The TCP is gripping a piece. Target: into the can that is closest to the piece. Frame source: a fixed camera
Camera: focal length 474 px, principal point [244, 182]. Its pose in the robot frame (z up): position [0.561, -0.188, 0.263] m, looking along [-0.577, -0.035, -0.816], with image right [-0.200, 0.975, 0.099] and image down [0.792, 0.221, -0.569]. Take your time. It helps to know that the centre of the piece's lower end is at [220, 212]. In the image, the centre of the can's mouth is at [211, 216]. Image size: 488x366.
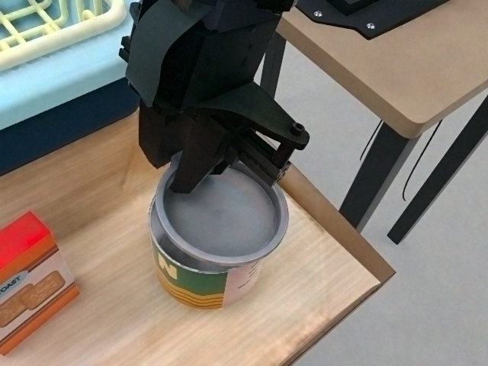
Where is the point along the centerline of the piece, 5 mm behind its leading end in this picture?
[222, 207]

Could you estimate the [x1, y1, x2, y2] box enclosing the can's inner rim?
[151, 168, 270, 271]

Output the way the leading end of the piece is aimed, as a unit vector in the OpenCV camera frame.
[-0.26, 0.60, 0.76]

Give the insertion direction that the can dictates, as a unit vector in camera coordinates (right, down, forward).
[-0.10, 0.57, 0.82]

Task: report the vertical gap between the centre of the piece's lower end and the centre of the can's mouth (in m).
0.0080

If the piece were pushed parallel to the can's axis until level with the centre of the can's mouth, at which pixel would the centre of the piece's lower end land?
[219, 220]

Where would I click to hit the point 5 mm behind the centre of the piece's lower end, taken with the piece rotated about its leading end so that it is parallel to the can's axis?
[220, 207]

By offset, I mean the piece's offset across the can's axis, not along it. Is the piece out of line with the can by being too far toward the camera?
Yes

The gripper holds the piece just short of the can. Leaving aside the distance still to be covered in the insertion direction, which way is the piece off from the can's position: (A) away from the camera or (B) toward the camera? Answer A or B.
B

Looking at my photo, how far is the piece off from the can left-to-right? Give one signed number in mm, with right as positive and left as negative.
+4.4 mm

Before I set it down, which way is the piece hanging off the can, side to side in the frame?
Right

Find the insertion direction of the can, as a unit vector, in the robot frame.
[0.00, 0.00, -1.00]

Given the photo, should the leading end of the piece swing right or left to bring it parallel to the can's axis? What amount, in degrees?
9° right

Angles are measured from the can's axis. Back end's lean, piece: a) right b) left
a

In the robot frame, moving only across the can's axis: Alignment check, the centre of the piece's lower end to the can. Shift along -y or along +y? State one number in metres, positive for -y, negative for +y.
0.0047

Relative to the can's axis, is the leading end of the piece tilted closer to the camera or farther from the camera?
closer

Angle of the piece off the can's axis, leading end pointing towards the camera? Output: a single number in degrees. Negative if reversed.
4

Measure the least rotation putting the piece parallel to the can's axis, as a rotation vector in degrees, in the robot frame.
[8, 5, 0]
